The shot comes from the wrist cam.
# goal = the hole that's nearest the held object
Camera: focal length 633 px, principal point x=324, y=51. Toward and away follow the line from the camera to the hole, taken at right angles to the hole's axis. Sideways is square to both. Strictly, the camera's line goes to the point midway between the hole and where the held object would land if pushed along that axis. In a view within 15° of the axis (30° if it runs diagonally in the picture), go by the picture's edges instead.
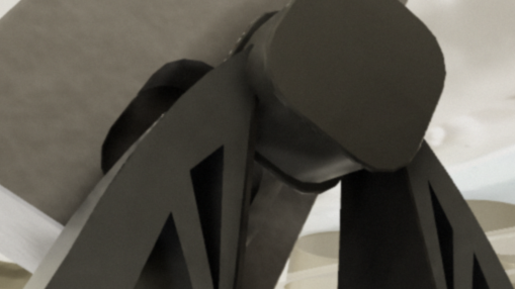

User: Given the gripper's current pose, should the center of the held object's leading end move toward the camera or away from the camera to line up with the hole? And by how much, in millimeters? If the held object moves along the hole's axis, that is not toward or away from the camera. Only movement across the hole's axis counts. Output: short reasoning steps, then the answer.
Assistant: Leading end at x=292, y=101, hole at x=205, y=151
Gap along the axis ≈ 14.2 mm
Pushed straight in, it lands at x=255, y=129
Its miss has a component of 53.5 px away from the camera
Scale that way ≈ 4.94 px/mm
Offset = 53.5 / 4.94 = 10.8 mm
Final answer: toward, 10.8 mm
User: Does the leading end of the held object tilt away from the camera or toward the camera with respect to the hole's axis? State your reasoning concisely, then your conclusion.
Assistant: Leading end at x=292, y=101
20 mm back along its center line: x=361, y=63
If it were straight, that would be at x=360, y=50
The difference has a component of 6.3 px toward the camera
At about 5.03 px/mm, that's 6.3 / 5.03 = 1.3 mm
Its back end leans asin(1.3 / 20) = 4° that way, so its leading end points away from the camera
Final answer: away
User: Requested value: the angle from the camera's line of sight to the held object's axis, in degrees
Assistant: 34°
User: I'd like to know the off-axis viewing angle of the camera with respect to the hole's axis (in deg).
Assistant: 28°
